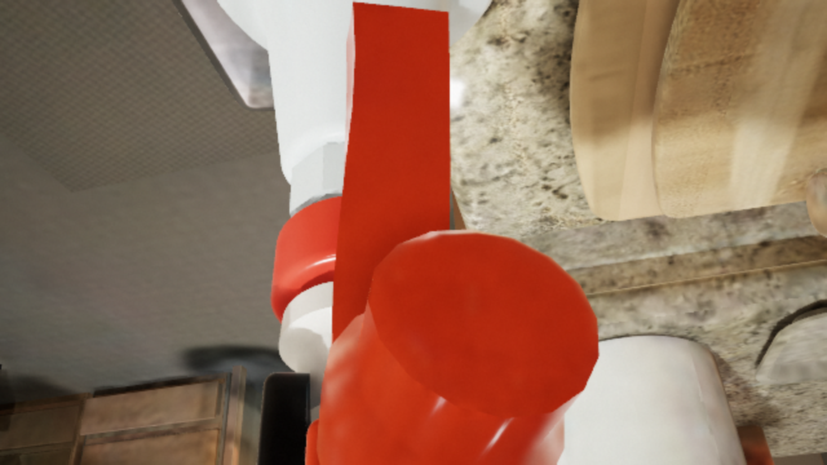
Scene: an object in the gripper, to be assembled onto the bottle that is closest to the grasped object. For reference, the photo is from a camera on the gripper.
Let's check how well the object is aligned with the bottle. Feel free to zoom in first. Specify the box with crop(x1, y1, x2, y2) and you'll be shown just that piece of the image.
crop(140, 5, 600, 465)
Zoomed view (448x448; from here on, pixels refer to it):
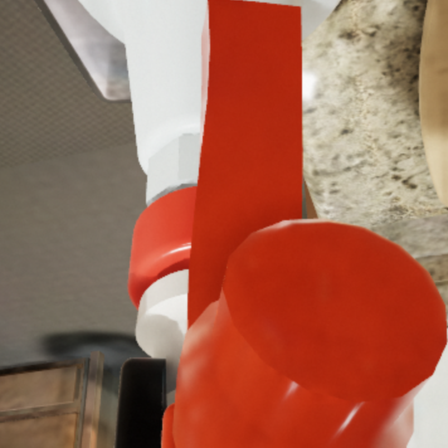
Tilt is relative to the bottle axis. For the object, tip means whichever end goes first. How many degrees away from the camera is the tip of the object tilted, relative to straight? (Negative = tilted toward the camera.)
11°
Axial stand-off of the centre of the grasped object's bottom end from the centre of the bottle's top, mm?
5.2 mm
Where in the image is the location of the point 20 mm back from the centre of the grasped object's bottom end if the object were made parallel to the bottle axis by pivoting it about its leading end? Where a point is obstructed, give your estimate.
[211, 328]
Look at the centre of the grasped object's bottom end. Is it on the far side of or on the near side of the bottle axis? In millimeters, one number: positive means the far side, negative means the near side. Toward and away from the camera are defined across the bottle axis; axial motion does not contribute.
2.8
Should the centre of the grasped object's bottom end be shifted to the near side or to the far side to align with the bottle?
near side
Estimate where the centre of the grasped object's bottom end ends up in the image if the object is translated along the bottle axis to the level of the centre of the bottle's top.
[211, 220]
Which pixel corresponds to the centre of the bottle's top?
[210, 213]
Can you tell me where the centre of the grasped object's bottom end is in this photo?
[211, 241]
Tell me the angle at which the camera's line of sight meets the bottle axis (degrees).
57
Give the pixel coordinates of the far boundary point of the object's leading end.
[211, 288]
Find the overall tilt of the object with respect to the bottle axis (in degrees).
11
